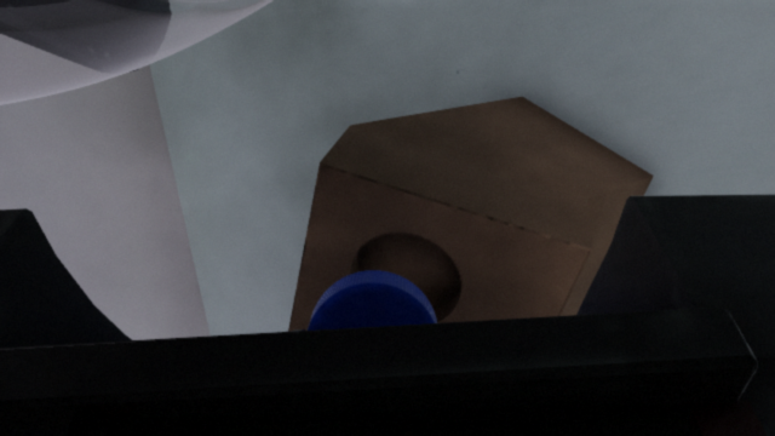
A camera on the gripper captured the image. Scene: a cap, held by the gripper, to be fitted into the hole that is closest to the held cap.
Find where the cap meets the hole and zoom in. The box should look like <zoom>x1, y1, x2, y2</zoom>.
<zoom>260, 136, 560, 436</zoom>
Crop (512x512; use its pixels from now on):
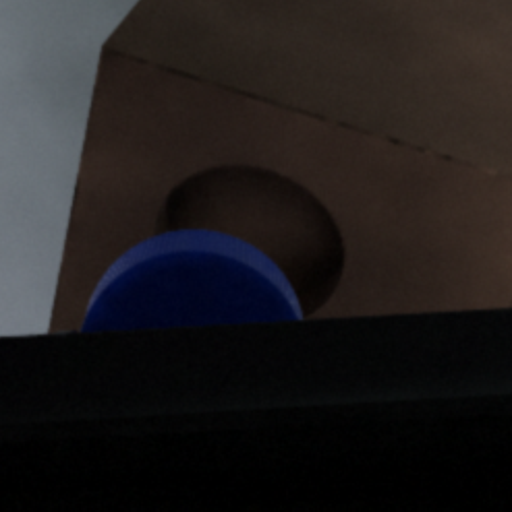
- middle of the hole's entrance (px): (247, 249)
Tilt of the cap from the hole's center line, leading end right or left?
left
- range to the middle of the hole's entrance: 18.4 cm
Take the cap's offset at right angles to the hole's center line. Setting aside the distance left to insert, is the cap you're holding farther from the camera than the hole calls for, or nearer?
Nearer
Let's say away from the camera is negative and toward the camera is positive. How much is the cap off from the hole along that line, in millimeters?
+8.0 mm
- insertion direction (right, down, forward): [0.23, -0.47, 0.85]
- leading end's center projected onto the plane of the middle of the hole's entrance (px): (246, 207)
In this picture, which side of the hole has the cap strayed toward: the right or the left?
It has strayed toward the left.
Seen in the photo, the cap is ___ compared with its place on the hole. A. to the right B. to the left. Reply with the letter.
B
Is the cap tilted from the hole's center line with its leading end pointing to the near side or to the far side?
far side
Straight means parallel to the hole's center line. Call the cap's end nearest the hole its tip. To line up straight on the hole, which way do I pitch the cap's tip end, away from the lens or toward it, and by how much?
Toward the lens, 24°
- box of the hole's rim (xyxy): [154, 165, 343, 326]
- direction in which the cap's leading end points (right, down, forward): [0.01, -0.13, 0.99]
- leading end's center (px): (194, 335)
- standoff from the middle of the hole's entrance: 34.3 mm
